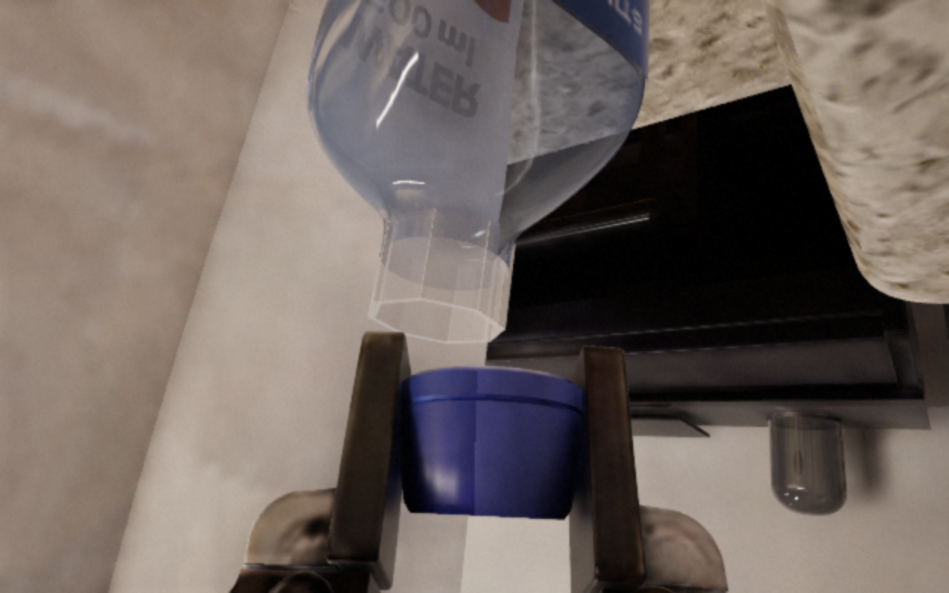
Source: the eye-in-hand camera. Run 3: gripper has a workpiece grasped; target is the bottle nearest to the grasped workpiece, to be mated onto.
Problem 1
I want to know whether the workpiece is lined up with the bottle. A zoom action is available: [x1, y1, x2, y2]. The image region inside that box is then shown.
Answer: [260, 183, 670, 593]
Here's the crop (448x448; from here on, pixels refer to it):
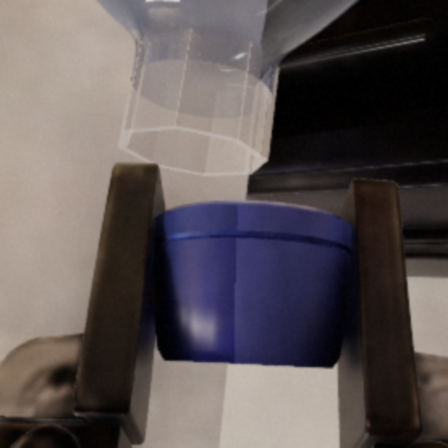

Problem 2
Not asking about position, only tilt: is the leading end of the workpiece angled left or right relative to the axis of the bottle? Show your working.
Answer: Leading end at (252, 221)
20 mm back along its center line: (248, 353)
If it were straight, that would be at (237, 352)
The difference has a component of 11.1 px right
At about 6.66 px/mm, that's 11.1 / 6.66 = 1.7 mm
Its rear end leans asin(1.7 / 20) = 5° that way, so its leading end points left
=> Left

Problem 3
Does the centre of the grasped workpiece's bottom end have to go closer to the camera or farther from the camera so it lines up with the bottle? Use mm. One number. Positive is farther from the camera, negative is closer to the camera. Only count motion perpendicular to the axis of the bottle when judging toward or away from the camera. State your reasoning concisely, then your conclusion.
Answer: Leading end at (252, 221), bottle at (192, 153)
Gap along the axis ≈ 11.0 mm
Pushed straight on, it lands at (260, 157)
Its miss has a component of 6.2 px closer to the camera
Scale that way ≈ 1.78 px/mm
Offset = 6.2 / 1.78 = 3.5 mm
=> 3.5

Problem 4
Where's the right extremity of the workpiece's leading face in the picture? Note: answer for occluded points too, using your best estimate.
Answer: (350, 227)

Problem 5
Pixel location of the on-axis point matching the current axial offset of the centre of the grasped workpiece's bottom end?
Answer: (182, 216)
